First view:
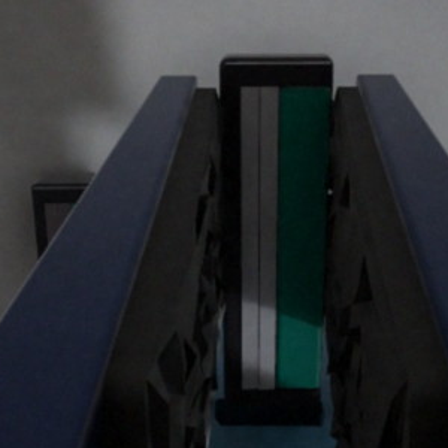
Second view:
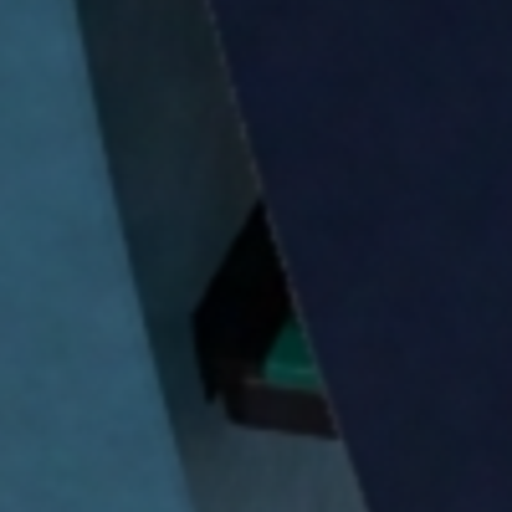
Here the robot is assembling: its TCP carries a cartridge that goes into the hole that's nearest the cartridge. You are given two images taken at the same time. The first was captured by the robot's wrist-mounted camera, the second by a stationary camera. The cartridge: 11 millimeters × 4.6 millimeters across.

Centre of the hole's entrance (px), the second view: x=243, y=285
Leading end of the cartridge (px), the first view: x=272, y=399
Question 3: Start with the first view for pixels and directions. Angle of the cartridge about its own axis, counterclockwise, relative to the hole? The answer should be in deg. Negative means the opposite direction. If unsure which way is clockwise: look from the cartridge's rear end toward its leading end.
-2.4
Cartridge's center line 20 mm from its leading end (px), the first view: x=274, y=235
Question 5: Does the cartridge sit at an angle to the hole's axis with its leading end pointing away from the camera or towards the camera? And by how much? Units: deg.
2.3 degrees away
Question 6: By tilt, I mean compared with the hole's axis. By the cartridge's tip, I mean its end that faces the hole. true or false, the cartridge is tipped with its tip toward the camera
false
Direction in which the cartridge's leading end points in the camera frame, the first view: [0.02, 0.92, 0.38]
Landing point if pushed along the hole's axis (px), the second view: x=246, y=325
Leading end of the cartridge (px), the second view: x=252, y=326
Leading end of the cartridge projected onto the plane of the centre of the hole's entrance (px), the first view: x=272, y=401
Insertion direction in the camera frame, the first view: [0.01, 0.94, 0.35]
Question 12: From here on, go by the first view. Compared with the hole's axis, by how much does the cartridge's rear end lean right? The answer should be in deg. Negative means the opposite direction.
-0.5
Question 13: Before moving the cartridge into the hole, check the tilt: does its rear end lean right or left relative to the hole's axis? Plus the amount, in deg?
0.5 degrees left
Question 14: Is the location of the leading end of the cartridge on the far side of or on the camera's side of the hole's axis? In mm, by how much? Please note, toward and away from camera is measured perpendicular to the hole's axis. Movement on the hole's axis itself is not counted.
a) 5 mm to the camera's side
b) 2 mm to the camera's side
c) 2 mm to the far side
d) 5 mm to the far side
c
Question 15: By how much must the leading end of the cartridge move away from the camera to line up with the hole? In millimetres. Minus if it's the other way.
-2
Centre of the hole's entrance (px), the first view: x=268, y=411
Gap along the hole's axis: 0 mm
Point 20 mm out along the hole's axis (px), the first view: x=272, y=242
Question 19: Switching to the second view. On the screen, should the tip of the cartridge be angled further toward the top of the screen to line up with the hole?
Yes
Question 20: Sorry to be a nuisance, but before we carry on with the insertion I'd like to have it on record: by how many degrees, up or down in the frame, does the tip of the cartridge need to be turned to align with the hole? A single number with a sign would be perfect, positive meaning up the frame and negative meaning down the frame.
+2.0°
